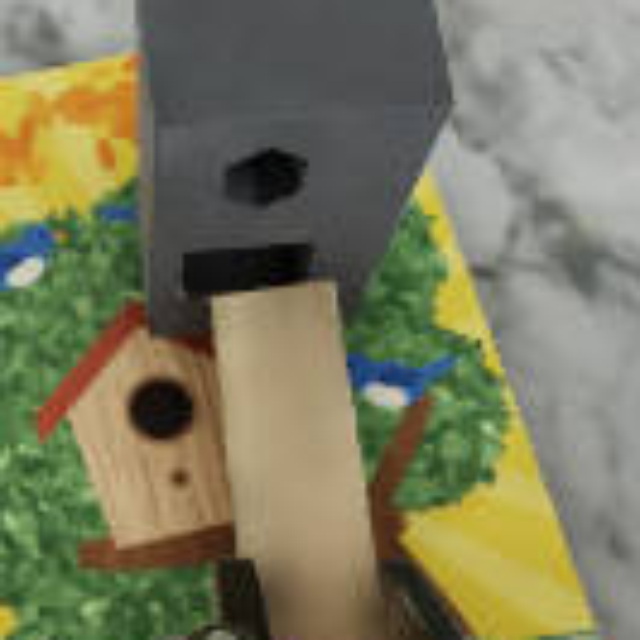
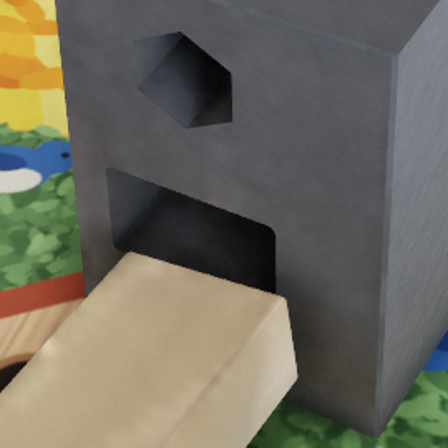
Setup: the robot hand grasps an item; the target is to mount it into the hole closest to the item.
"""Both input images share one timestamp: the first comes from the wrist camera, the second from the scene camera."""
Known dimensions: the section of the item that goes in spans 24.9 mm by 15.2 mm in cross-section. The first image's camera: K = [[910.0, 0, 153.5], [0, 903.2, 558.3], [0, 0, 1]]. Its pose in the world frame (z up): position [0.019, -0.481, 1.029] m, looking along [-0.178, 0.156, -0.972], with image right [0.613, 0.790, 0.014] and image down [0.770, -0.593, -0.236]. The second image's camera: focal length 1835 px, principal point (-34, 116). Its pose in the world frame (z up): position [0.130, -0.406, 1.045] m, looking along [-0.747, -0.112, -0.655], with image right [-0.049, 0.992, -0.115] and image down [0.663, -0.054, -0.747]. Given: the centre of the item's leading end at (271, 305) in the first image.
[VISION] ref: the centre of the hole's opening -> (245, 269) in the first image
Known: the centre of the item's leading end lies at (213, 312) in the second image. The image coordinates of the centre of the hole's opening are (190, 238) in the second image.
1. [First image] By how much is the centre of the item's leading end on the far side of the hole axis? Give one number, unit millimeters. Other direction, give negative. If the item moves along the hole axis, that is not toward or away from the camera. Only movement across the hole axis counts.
8.5
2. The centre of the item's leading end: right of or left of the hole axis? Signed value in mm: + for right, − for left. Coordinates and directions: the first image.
4.0
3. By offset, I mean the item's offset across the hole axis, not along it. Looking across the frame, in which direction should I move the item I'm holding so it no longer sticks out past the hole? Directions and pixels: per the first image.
To the left.
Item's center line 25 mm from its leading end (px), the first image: (286, 416)
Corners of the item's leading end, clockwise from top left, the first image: (209, 295), (334, 277), (329, 315), (213, 331)
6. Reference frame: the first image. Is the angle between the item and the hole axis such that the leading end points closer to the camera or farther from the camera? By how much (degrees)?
1.4 deg farther
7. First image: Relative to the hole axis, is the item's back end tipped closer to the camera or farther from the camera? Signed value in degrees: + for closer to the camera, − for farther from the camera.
1.4
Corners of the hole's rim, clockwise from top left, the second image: (105, 165), (275, 228), (276, 312), (112, 247)
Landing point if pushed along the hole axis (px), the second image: (228, 291)
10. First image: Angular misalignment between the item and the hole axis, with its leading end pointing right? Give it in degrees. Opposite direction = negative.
0.4
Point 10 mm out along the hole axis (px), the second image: (153, 286)
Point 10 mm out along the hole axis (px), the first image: (252, 314)
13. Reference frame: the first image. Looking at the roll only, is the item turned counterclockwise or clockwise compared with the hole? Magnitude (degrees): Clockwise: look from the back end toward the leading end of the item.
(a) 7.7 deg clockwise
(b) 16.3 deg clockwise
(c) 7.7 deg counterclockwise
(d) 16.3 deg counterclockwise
c
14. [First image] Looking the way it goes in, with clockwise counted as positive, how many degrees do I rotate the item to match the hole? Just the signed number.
+7.7
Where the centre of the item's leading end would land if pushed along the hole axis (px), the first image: (268, 287)
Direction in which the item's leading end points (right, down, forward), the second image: [0.58, -0.57, 0.58]
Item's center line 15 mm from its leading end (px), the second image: (155, 384)
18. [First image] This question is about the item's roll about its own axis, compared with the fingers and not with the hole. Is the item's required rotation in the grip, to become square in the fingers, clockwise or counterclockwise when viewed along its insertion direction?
Clockwise
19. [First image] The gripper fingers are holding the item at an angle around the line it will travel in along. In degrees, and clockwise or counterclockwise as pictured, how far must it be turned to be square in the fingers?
8.1 degrees, clockwise
